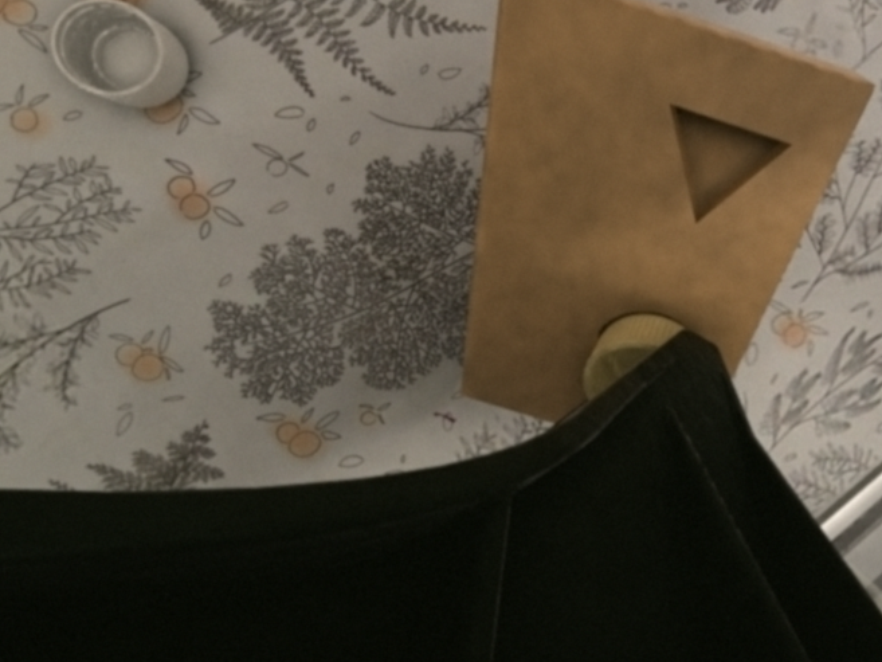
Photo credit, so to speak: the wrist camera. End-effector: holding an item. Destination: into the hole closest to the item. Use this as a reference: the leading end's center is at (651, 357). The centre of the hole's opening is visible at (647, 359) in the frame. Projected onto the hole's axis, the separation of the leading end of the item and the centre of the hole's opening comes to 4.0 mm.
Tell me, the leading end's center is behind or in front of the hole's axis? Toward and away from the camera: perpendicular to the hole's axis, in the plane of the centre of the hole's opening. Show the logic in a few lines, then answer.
Leading end at (651, 357), hole at (647, 359)
Gap along the axis ≈ 4.0 mm
Pushed straight in, it lands at (653, 348)
Its miss has a component of 11.5 px toward the viewer
Scale that way ≈ 2.83 px/mm
Offset = 11.5 / 2.83 = 4.1 mm
=> in front
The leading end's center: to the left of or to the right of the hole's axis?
right
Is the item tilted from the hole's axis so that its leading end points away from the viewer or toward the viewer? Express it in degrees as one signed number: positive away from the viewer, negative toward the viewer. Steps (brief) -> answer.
If it were straight, the item would be seen about 38° from end-on
It's seen about 40° from end-on
Its rear end leans 40 - 38 = 2° away from the viewer, so its leading end points toward the viewer
=> -2
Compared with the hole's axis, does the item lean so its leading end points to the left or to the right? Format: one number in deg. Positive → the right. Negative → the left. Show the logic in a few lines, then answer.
Leading end at (651, 357)
10 mm back along its center line: (644, 381)
If it were straight, that would be at (646, 381)
The difference has a component of 2.0 px to the left
At about 3.92 px/mm, that's 2.0 / 3.92 = 0.5 mm
Its rear end leans asin(0.5 / 10) = 3° that way, so its leading end points to the right
=> 3
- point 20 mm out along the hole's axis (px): (636, 408)
